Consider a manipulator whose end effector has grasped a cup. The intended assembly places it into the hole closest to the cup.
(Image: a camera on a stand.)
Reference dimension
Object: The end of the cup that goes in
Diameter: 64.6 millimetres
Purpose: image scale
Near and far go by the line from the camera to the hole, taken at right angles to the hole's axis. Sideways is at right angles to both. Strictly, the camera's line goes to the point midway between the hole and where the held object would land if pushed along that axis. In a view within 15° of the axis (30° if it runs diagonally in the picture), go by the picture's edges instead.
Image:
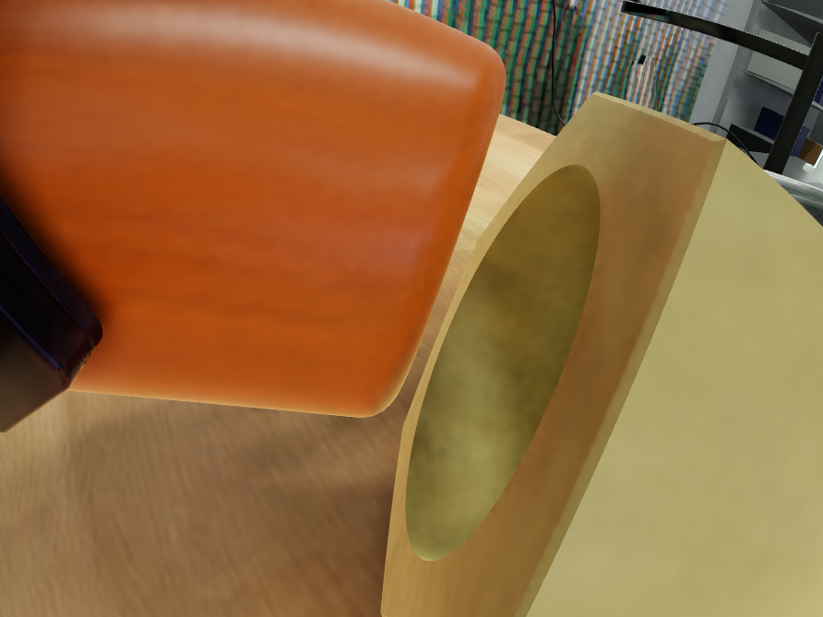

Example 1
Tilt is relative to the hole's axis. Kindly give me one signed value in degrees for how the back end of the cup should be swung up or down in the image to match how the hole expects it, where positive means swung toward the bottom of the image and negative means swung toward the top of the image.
-5.5°
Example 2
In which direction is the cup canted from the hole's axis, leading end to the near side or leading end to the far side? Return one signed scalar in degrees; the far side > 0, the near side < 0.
-1.1
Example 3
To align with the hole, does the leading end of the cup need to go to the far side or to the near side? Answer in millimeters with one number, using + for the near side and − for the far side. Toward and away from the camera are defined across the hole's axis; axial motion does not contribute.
-5
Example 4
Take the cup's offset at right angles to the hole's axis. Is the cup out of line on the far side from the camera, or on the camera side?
On the camera side, 5 mm.
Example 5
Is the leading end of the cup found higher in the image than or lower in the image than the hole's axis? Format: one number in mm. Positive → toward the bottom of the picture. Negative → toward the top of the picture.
-15
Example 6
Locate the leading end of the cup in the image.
[440, 236]
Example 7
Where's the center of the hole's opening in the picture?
[477, 352]
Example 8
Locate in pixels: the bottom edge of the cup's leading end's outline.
[389, 406]
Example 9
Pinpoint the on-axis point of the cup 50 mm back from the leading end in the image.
[139, 169]
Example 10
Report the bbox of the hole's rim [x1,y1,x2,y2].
[405, 164, 599, 560]
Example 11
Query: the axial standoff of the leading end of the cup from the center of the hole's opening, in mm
14 mm
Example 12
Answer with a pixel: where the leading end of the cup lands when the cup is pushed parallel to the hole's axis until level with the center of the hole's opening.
[522, 271]
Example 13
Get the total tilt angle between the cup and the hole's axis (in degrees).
5.6 deg
